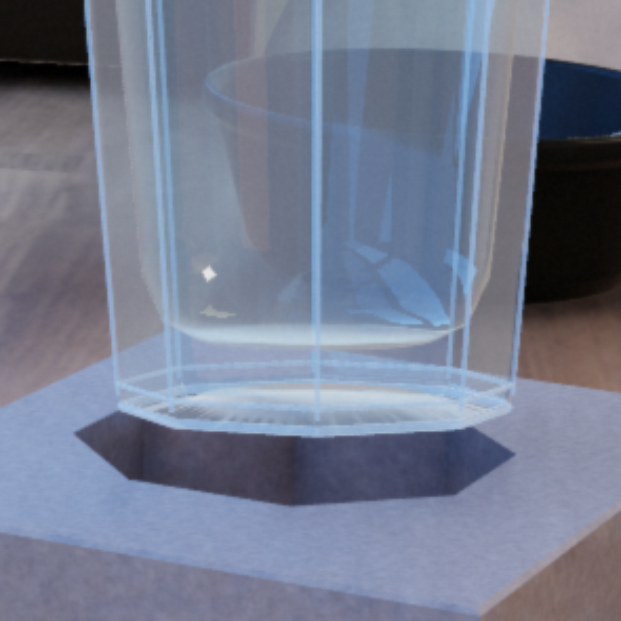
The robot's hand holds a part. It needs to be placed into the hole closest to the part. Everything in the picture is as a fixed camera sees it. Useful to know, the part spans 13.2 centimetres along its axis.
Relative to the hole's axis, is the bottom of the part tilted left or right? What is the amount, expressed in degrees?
right, 2°

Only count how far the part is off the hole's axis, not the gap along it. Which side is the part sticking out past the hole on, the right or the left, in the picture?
right

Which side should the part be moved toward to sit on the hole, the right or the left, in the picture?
left

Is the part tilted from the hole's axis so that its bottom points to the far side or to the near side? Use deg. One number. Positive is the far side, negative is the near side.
-7

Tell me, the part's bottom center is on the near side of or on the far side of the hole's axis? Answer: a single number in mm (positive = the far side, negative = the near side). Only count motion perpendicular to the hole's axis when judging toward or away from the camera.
3.5

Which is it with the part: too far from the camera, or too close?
Too far from the camera, 3.5 mm.
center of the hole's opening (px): [294, 443]
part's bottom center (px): [315, 413]
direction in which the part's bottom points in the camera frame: [-0.01, 0.99, 0.14]
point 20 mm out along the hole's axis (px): [300, 319]
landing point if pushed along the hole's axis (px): [313, 438]
